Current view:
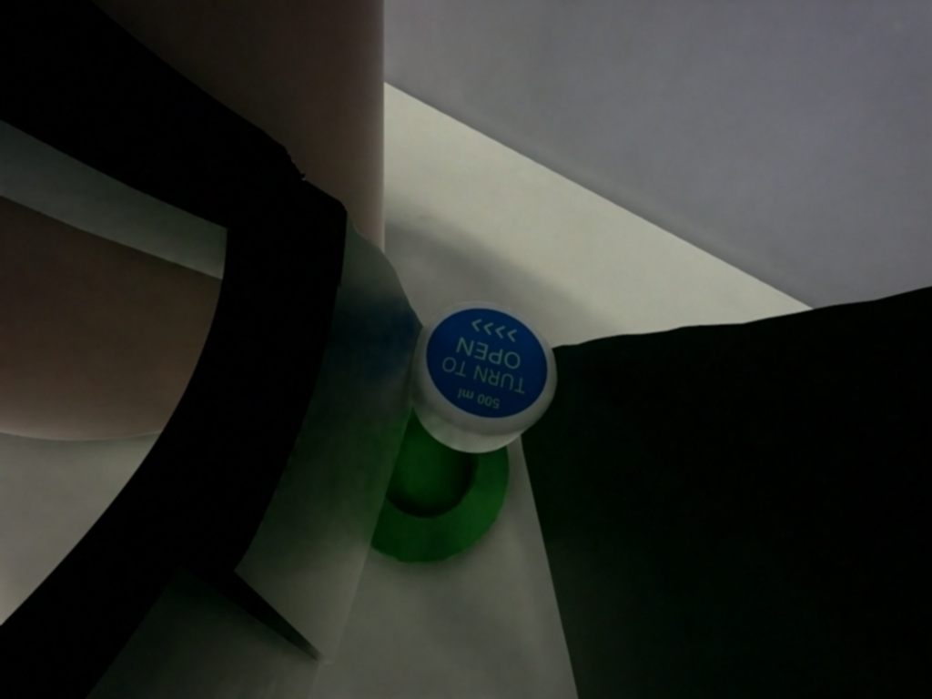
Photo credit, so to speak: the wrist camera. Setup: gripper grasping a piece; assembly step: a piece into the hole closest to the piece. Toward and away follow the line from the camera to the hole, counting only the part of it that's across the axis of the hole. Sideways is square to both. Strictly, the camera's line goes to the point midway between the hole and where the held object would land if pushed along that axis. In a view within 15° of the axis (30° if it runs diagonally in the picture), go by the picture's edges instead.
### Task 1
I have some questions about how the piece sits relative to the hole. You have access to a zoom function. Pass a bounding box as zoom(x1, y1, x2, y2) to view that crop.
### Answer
zoom(250, 320, 560, 630)
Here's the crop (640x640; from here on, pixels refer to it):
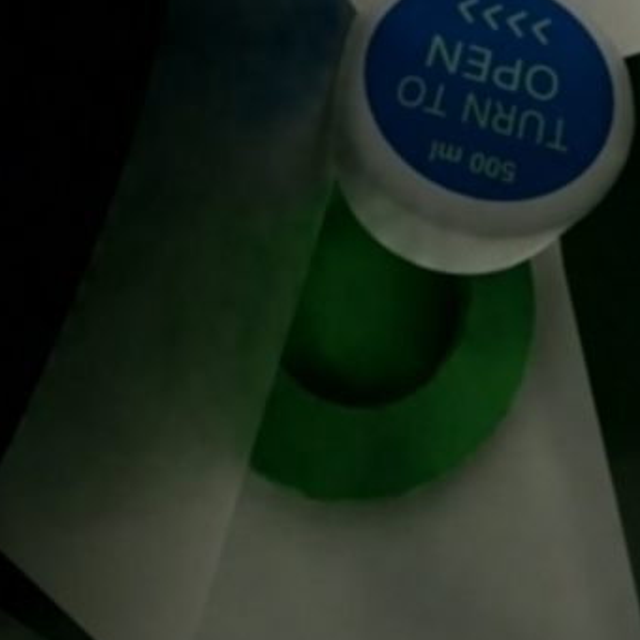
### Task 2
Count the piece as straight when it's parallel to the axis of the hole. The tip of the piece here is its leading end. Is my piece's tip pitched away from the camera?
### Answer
Yes.
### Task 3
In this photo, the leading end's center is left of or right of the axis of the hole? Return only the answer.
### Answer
right
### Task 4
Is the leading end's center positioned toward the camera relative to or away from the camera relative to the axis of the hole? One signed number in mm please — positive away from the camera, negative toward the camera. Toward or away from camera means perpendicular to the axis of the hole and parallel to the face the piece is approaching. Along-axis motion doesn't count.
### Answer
12.4
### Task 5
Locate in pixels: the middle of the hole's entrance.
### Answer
(369, 285)
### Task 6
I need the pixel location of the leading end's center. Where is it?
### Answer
(460, 141)
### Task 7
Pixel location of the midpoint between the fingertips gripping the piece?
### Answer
(471, 26)
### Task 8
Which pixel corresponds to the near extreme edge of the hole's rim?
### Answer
(321, 398)
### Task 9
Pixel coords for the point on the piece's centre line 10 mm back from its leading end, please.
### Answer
(478, 105)
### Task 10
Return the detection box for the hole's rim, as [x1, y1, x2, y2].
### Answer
[260, 185, 471, 407]
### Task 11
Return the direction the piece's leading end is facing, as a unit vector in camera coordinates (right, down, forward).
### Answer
[-0.16, 0.50, 0.85]
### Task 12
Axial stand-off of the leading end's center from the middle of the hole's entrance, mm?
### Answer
Hard to tell when looking along the axis: roughly 23 to 34 mm. A look from the side would settle it.
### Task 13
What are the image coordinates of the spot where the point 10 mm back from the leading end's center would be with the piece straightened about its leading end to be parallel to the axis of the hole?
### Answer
(479, 101)
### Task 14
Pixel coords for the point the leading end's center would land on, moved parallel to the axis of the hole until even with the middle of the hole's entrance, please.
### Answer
(422, 221)
